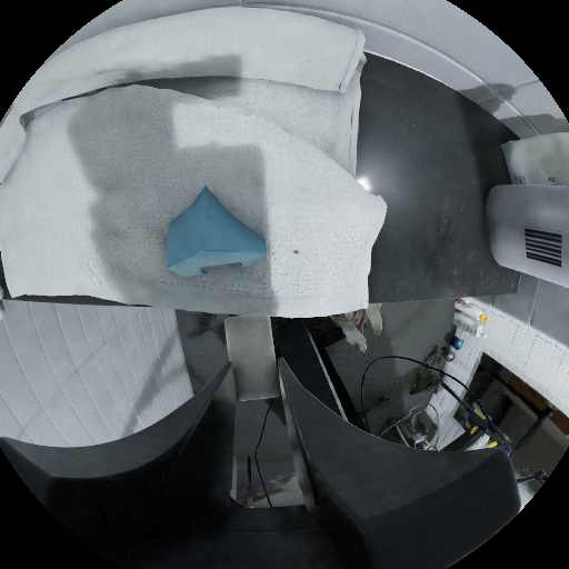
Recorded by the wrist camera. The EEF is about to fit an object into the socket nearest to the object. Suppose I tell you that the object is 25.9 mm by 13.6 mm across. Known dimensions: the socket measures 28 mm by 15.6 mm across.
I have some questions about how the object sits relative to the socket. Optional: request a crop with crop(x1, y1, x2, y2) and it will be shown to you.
crop(160, 210, 360, 410)
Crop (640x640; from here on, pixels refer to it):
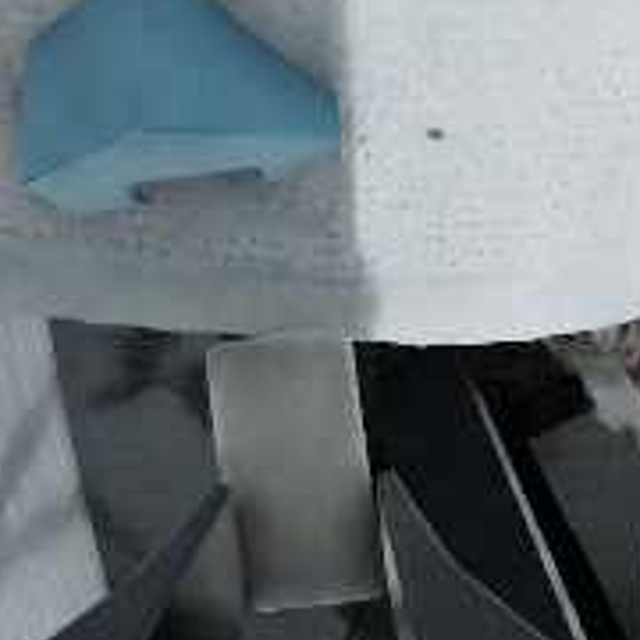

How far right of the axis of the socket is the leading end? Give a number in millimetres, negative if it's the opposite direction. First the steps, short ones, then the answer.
Leading end at [278, 337], socket at [195, 186]
Gap along the axis ≈ 30.4 mm
Pushed straight in, it lands at [261, 173]
Its miss has a component of 67.2 px right
Scale that way ≈ 5.27 px/mm
Offset = 67.2 / 5.27 = 12.8 mm
Answer: +12.8

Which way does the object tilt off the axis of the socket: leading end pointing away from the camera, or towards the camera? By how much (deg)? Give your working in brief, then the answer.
If it were straight, the object would be seen about 86° from end-on
It's seen about 84° from end-on
Its tail end leans 86 - 84 = 2° towards the camera, so its leading end points away from the camera
Answer: Away, 2°

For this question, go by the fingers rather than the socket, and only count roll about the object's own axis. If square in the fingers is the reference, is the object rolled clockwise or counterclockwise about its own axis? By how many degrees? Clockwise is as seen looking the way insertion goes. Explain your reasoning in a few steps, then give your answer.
Across its leading end, its midline runs from [211, 346] to [346, 328]
Square in the fingers, that would run from [211, 346] to [346, 328]
So it's rolled about 0°
Answer: 0°

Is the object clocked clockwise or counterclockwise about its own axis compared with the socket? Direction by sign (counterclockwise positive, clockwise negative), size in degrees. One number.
-1

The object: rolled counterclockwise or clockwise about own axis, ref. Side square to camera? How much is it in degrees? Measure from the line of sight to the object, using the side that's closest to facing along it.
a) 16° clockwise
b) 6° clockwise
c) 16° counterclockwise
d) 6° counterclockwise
d

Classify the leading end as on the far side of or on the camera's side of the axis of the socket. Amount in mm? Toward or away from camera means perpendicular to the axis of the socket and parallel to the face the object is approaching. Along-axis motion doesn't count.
Unclear from this view: probably between 12.0 mm to the camera's side and 1.0 mm to the camera's side. I'd look again from closer, or from another side.
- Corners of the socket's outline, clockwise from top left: [113, 186], [260, 166], [272, 188], [139, 205]
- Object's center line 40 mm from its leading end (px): [309, 558]
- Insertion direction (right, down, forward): [-0.13, -0.98, 0.18]
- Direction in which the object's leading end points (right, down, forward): [-0.15, -0.96, 0.22]
